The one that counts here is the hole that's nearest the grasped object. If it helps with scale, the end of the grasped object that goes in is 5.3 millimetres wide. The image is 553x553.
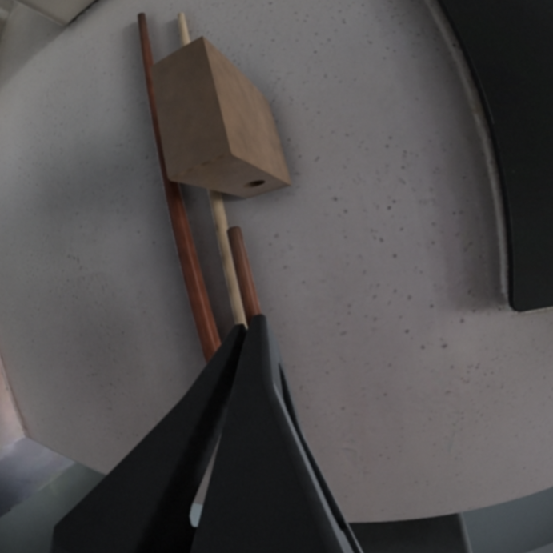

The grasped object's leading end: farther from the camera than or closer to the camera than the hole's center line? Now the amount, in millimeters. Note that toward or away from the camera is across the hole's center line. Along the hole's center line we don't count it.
closer, 1.1 mm

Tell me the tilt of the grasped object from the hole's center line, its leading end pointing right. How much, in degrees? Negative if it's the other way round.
-0.1

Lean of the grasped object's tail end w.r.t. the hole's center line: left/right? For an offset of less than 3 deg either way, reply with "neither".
neither

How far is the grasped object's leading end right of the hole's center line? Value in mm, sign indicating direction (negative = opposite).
-9.7

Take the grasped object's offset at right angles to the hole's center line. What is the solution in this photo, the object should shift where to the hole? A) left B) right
B
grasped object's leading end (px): (233, 227)
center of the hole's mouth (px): (254, 184)
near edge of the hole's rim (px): (254, 181)
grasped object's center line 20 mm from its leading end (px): (247, 289)
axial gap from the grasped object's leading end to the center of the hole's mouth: 12.5 mm
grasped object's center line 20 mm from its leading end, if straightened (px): (247, 289)
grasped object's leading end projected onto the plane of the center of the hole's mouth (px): (224, 189)
